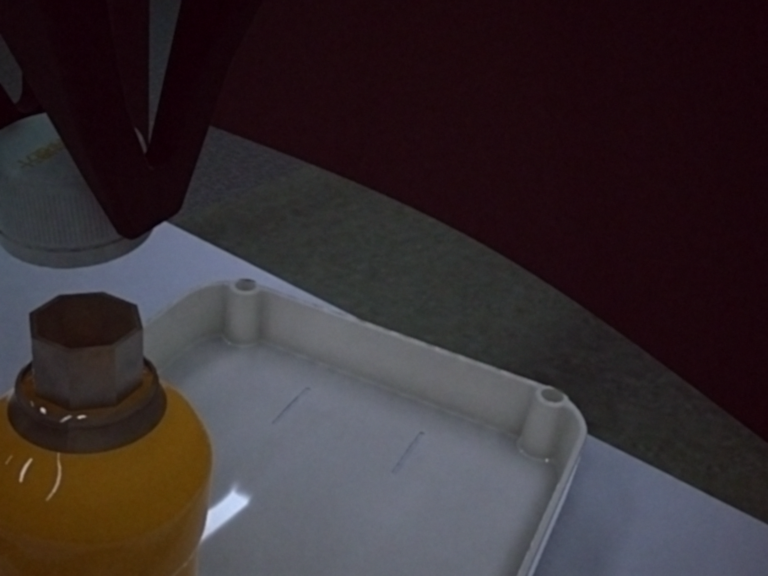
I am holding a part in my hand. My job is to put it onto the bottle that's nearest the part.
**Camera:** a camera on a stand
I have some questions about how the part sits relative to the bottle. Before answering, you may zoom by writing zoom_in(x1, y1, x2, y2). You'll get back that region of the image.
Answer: zoom_in(0, 130, 370, 500)
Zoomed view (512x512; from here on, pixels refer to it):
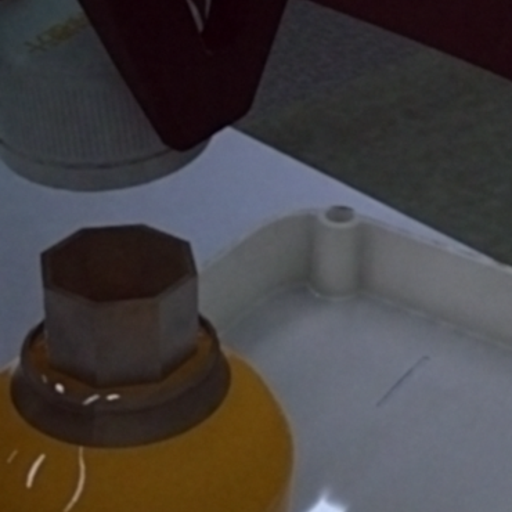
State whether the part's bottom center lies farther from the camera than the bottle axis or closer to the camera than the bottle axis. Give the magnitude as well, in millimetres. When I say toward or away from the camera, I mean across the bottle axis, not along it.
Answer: 7.3 mm closer
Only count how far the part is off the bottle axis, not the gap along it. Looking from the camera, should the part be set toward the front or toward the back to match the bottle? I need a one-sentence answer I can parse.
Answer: It should be set toward the back.
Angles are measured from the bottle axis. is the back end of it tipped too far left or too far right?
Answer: left
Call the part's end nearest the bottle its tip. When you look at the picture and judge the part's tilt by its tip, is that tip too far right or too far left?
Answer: The tip is too far right.
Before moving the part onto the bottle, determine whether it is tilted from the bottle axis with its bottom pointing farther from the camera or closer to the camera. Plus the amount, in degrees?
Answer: 4° farther
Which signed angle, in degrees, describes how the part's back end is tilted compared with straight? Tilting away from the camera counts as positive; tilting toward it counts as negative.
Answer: -4°
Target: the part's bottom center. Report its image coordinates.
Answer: (108, 132)
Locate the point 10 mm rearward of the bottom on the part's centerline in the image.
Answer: (99, 74)
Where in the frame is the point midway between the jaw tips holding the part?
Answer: (128, 94)
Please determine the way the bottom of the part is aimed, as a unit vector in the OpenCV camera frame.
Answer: [-0.06, 0.80, 0.59]
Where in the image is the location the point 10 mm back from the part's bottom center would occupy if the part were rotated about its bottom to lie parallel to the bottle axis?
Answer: (105, 71)
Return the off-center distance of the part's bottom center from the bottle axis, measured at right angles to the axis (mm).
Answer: 7.4
